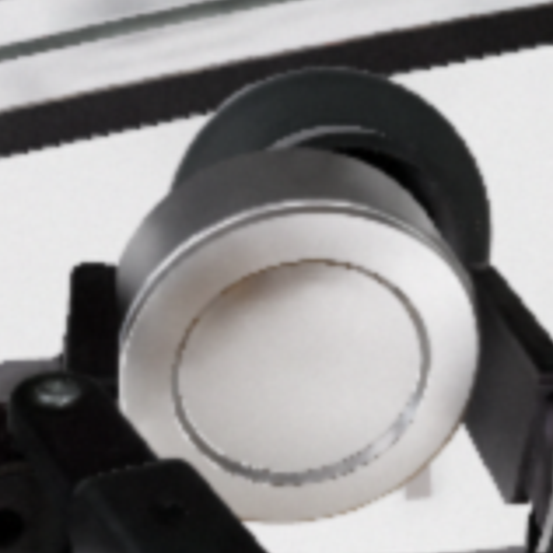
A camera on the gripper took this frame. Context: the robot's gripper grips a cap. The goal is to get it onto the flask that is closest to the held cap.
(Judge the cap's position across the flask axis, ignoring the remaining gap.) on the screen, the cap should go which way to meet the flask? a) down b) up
b
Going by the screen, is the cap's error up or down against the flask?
The error is down on the screen.
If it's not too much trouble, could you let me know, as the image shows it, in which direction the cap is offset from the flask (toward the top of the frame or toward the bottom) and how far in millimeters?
Toward the bottom of the frame, 4.4 mm
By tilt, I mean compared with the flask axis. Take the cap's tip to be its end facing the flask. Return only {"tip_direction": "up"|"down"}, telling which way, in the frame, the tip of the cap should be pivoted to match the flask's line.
{"tip_direction": "down"}
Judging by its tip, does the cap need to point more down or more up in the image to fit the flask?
down
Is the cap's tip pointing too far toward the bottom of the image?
No
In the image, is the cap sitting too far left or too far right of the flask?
Left
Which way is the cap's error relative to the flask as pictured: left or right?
Left
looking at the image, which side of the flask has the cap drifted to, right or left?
left
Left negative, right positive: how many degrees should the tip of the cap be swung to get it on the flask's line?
6.8°
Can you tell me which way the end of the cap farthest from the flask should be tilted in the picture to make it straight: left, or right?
Left
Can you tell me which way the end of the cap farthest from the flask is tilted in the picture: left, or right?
Right
